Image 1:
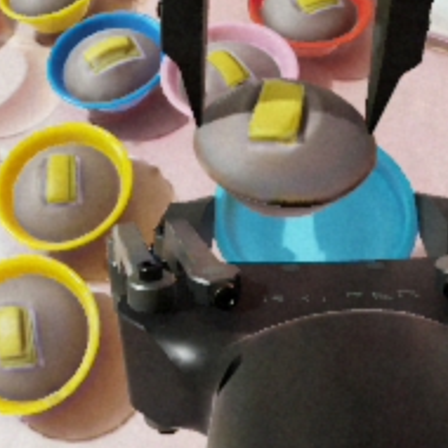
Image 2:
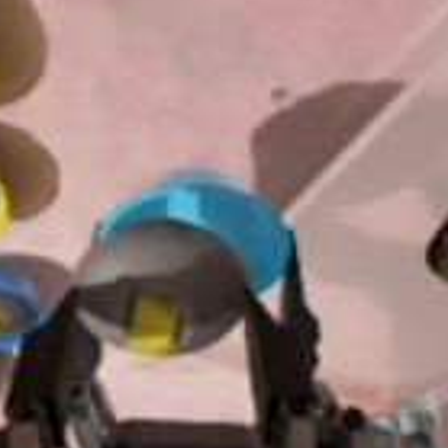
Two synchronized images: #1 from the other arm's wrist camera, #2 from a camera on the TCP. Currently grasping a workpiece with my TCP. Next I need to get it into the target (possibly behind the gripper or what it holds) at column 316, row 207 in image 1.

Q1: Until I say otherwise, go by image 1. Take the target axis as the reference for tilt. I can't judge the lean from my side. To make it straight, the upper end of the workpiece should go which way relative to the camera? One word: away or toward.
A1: toward
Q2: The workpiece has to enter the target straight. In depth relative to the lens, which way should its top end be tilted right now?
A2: Toward the lens
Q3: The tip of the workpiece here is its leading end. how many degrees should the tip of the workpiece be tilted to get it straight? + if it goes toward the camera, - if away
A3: -13°
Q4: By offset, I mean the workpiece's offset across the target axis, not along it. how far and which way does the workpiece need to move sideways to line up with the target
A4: 12.2 mm right
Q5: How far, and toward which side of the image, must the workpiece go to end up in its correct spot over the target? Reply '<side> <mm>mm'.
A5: right 12.2mm
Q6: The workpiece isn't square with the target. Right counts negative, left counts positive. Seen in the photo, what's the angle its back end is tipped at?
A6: -3°
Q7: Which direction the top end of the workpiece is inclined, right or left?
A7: It is inclined to the right.
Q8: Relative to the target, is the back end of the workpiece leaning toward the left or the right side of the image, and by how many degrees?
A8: Toward the right side, 3 degrees
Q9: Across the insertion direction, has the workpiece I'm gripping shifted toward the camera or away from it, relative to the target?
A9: It has shifted away from the camera.
